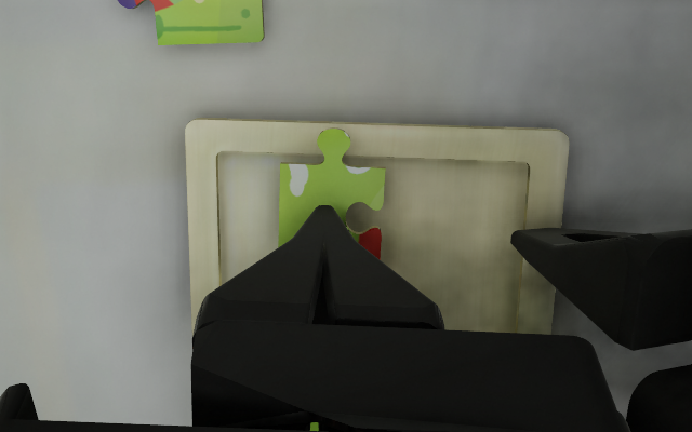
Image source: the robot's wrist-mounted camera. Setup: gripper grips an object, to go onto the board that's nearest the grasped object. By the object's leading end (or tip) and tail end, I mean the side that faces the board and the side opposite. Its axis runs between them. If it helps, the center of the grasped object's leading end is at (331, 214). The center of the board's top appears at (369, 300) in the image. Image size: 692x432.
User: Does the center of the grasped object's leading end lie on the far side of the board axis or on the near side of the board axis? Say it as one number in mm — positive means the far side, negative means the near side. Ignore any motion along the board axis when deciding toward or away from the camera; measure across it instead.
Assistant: -25.8

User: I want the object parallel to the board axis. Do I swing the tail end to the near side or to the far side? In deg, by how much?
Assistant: 0 degrees

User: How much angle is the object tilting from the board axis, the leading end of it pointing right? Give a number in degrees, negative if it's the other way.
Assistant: -1
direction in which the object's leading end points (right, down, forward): [0.01, -0.26, 0.97]
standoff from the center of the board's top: 2.8 mm
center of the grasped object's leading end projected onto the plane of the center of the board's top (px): (331, 212)
